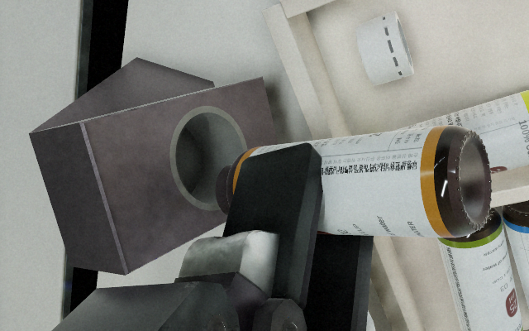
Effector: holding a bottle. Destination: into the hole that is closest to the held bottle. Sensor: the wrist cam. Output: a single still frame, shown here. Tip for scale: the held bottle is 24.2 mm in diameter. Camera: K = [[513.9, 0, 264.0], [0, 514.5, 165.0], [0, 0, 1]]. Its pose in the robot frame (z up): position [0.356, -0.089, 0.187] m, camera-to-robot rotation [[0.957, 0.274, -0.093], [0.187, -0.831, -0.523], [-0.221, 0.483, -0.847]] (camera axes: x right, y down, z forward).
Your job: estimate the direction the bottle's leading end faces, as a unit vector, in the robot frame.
[-0.77, -0.54, -0.36]
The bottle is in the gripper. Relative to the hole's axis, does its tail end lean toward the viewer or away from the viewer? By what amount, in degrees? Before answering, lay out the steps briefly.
Leading end at (234, 190)
50 mm back along its center line: (388, 183)
If it were straight, that would be at (386, 186)
The difference has a component of 2.6 px away from the viewer
At about 2.14 px/mm, that's 2.6 / 2.14 = 1.2 mm
Its tail end leans asin(1.2 / 50) = 1° that way, so its leading end points toward the viewer
=> Away, 1°
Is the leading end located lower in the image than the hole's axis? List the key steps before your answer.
Leading end at (234, 190), hole at (212, 158)
Gap along the axis ≈ 9.7 mm
Pushed straight in, it lands at (212, 191)
Its miss has a component of 33.1 px toward the bottom of the picture
Scale that way ≈ 3.23 px/mm
Offset = 33.1 / 3.23 = 10.2 mm
=> Yes
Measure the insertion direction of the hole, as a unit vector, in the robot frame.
[-0.76, -0.53, -0.38]
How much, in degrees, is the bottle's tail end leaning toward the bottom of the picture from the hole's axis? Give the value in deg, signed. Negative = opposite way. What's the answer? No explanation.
-1
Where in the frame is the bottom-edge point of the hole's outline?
(214, 203)
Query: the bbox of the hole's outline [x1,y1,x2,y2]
[175, 112, 244, 203]
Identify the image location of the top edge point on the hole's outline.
(209, 112)
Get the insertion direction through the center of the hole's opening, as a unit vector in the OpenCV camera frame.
[-0.74, 0.05, 0.67]
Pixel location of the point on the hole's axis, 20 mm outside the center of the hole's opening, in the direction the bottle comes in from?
(259, 153)
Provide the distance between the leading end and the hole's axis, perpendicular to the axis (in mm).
10.3 mm
